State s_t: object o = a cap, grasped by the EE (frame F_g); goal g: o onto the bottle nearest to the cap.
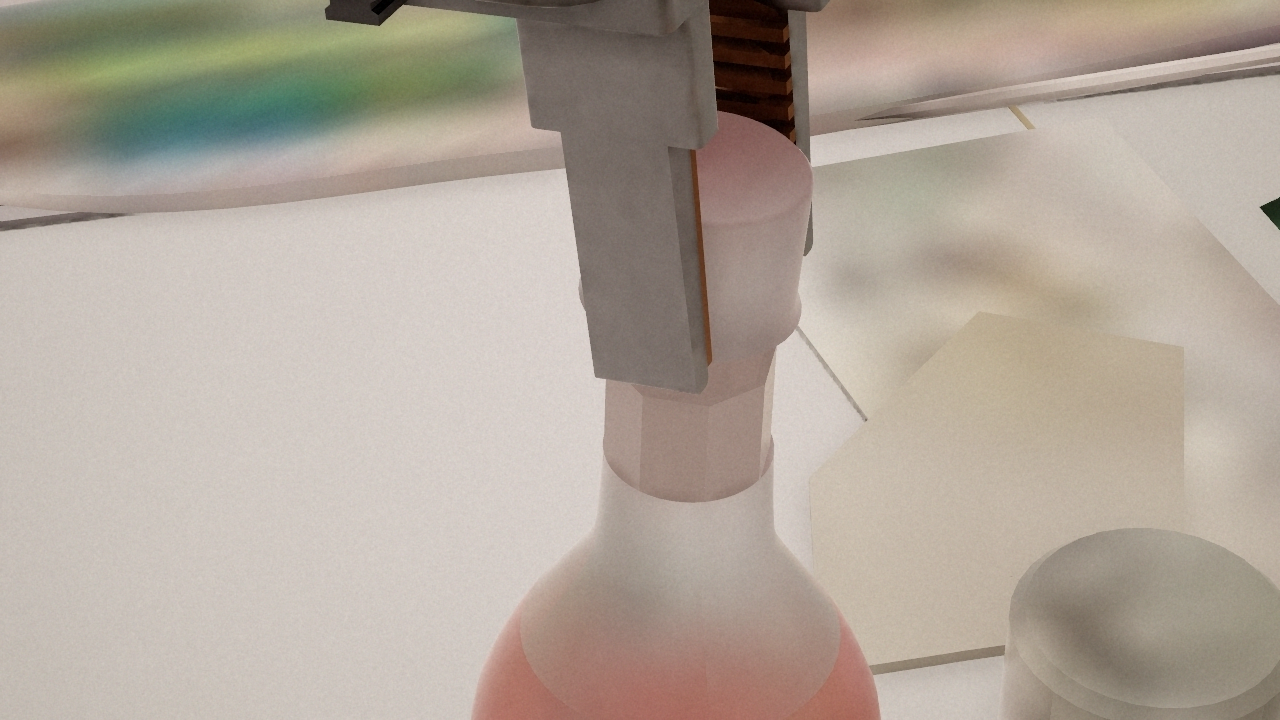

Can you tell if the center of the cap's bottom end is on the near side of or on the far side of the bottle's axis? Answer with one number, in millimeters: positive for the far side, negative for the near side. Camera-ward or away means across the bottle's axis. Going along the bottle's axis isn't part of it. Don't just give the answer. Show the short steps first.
Lower end at (690, 296), bottle at (692, 351)
Gap along the axis ≈ 8.2 mm
Pushed straight on, it lands at (688, 342)
Its miss has a component of 9.4 px to the far side
Scale that way ≈ 4.38 px/mm
Offset = 9.4 / 4.38 = 2.1 mm
=> 2.1
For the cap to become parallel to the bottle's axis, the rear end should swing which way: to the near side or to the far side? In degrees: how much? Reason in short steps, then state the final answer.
If it were straight, the cap would be seen about 52° from end-on
It's seen about 56° from end-on
Its rear end leans 56 - 52 = 4° to the far side, so its lower end points to the near side
=> near side, 4°
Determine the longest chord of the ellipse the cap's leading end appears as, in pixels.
224 px
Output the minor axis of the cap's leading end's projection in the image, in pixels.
125 px
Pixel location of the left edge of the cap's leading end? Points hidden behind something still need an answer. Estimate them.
(578, 285)
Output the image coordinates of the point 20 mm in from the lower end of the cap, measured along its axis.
(705, 177)
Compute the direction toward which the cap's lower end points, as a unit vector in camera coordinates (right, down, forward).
[-0.10, 0.81, 0.58]
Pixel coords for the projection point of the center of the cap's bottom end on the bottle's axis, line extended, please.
(694, 306)
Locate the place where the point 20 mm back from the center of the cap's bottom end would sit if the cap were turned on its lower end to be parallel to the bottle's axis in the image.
(695, 180)
